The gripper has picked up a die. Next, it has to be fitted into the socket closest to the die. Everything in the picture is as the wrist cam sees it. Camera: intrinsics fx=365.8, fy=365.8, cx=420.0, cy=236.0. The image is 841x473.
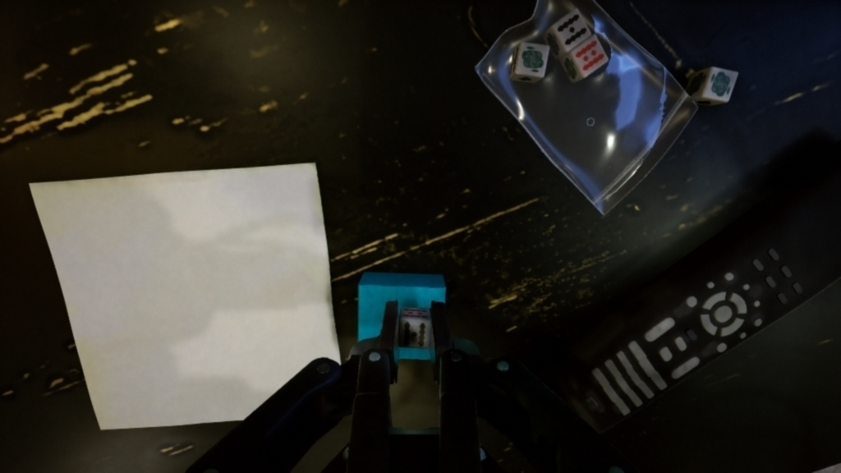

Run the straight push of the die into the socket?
No. Shift the die 0.002 m to the right and 0.006 m away from the viewer. Then slide it straight in.
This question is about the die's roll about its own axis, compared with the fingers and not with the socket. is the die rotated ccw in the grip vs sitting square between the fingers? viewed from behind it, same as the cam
no
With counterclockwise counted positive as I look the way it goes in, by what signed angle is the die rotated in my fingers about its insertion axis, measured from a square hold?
-3°
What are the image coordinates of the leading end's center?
[414, 321]
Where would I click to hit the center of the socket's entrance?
[418, 322]
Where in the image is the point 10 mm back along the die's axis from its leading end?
[414, 329]
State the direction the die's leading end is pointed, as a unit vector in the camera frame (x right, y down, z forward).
[-0.01, -0.20, 0.98]
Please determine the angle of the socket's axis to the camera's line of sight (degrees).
25
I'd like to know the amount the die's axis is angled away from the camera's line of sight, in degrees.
24
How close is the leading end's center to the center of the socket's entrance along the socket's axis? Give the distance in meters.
0.012 m
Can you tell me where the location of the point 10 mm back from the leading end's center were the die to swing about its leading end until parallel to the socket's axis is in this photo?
[414, 329]
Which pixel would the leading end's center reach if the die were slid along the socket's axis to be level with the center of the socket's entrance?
[414, 312]
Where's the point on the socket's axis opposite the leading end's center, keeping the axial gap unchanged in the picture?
[418, 332]
